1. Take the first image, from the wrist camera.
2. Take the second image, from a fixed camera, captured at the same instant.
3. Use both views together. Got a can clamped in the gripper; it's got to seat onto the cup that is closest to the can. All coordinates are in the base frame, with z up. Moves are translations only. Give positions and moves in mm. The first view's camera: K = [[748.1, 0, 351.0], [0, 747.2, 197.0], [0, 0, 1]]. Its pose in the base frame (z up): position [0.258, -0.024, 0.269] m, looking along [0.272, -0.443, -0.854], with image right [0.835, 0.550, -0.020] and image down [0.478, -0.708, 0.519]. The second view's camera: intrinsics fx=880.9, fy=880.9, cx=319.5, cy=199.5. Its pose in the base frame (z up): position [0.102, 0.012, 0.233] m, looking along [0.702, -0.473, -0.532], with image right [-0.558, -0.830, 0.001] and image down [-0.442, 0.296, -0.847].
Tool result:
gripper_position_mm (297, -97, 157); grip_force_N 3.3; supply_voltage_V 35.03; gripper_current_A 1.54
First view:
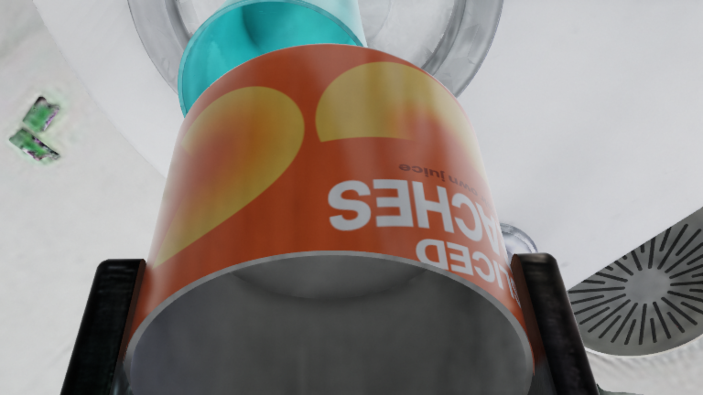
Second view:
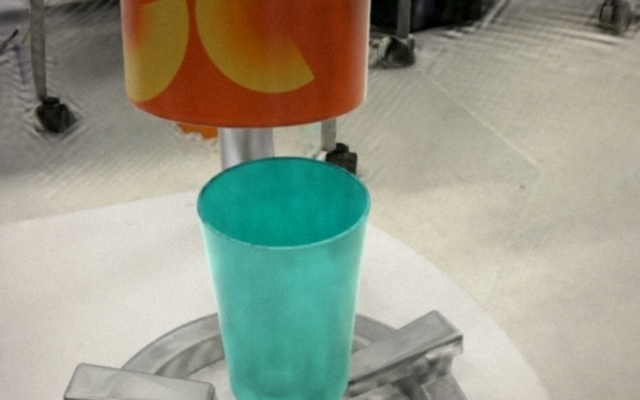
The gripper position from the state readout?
(297, -97, 157)
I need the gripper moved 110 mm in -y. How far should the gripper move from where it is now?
(0, -110, 0)
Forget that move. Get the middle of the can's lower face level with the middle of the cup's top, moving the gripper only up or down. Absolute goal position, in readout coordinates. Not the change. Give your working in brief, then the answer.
Now at (297, -97, 157)
Move by (0, 0, -27)
x: 297 + 0 = 297
y: -97 + 0 = -97
z: 157 - 27 = 130
Answer: (297, -97, 130)
